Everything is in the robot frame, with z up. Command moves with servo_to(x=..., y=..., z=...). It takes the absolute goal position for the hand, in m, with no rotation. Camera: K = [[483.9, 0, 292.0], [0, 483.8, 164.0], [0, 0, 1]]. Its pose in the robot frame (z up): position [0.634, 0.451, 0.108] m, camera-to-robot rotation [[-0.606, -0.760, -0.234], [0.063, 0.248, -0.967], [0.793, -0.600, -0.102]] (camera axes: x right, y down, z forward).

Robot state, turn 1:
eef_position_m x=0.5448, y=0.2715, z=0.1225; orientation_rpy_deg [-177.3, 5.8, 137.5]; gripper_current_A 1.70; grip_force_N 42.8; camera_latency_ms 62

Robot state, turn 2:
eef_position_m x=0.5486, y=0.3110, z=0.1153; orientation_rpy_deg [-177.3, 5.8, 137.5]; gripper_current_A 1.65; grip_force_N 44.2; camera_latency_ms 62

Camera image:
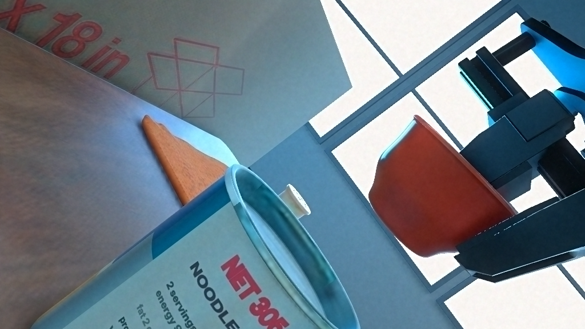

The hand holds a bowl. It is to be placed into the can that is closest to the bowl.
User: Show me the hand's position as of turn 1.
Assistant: x=0.5448, y=0.2715, z=0.1225

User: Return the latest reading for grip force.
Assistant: 44.2 N
